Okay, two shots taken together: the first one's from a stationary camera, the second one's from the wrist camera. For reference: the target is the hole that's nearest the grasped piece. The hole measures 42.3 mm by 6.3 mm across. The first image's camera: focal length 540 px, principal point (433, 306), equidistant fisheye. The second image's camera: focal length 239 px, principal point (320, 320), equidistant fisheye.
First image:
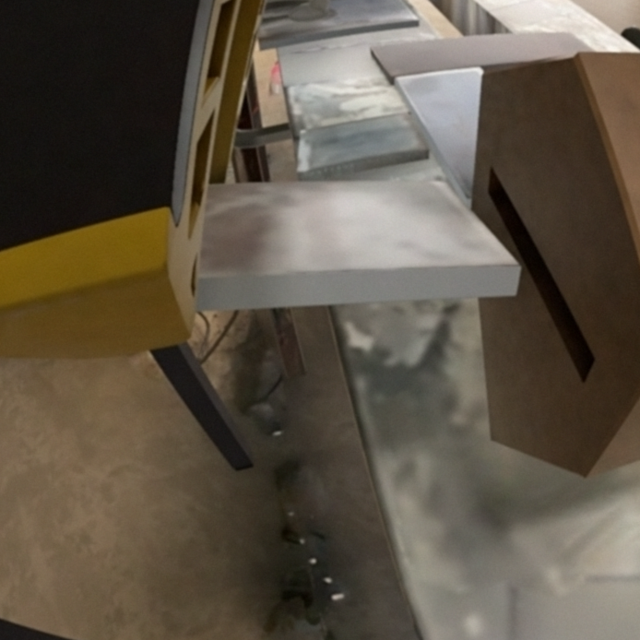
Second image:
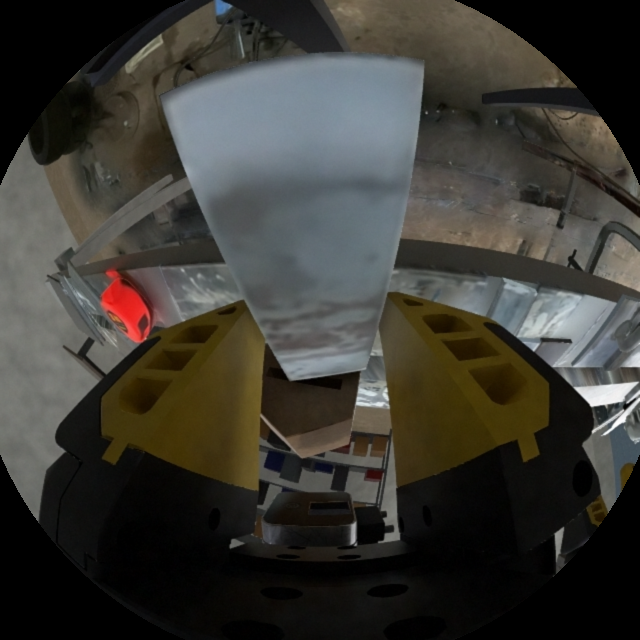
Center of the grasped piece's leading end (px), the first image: (477, 228)
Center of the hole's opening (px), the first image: (533, 260)
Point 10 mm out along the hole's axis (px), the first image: (471, 271)
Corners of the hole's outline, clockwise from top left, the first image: (490, 164), (595, 359), (583, 384), (487, 192)
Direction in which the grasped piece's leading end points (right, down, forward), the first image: [0.96, -0.05, 0.27]
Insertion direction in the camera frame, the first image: [0.97, -0.18, 0.17]
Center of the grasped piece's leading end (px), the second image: (327, 371)
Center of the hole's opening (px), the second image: (303, 378)
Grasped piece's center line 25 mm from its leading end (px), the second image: (325, 351)
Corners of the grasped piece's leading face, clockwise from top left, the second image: (289, 372), (364, 361), (366, 369), (289, 381)
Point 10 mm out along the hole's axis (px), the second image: (300, 368)
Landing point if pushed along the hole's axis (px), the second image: (327, 376)
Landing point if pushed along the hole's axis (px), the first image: (502, 224)
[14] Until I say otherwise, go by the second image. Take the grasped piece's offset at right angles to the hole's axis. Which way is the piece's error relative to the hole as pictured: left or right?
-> Right
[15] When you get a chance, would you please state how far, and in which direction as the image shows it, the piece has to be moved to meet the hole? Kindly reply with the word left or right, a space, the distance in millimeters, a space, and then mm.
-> left 13.3 mm
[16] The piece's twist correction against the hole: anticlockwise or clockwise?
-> The twist correction is clockwise.
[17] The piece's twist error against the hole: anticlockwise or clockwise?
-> The twist error is anticlockwise.
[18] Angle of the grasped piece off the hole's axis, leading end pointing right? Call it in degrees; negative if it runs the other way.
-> +1.4
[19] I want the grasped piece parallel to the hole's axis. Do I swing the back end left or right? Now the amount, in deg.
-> 1.4 deg right
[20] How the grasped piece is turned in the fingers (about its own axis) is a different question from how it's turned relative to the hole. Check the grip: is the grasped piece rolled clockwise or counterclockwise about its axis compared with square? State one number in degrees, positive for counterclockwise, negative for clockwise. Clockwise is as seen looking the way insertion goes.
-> +6.7
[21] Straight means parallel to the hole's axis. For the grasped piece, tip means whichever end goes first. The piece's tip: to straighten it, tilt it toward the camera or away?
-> Toward, by 9.6°.
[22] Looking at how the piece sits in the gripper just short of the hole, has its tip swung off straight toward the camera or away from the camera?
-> Its tip has swung 9.6° away from the camera.
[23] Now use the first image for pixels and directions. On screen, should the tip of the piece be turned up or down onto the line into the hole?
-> up
